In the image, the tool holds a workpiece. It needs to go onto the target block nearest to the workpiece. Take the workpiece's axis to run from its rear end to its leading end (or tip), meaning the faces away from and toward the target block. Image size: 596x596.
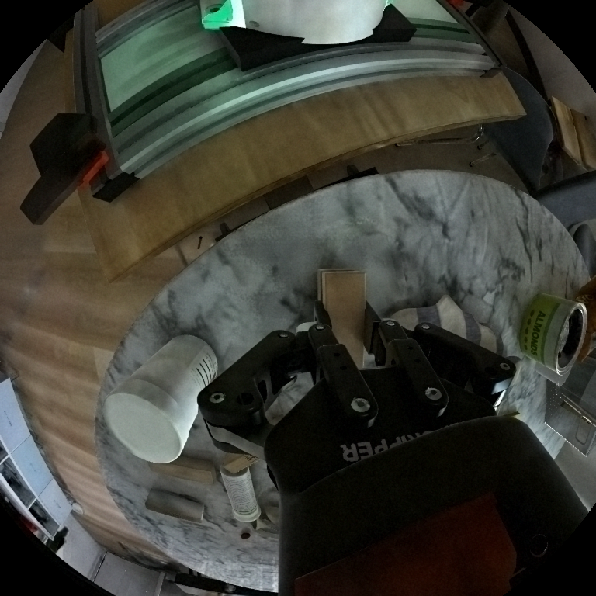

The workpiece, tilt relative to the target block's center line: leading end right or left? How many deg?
right, 2°
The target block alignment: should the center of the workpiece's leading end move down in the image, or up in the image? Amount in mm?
up, 0.4 mm
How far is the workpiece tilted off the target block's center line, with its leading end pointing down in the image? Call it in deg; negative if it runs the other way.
2
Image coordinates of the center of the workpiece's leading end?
(341, 328)
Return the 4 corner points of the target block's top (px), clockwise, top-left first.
(320, 270), (355, 269), (352, 367), (320, 370)
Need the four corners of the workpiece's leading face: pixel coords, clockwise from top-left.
(321, 271), (359, 270), (357, 376), (323, 379)
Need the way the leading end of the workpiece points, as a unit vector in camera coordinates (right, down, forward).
[-0.03, -0.15, 0.99]
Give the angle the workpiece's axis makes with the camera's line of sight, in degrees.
19°
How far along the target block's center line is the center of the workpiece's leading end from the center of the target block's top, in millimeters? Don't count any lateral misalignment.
12.2 mm
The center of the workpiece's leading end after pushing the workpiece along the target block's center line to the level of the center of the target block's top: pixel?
(337, 322)
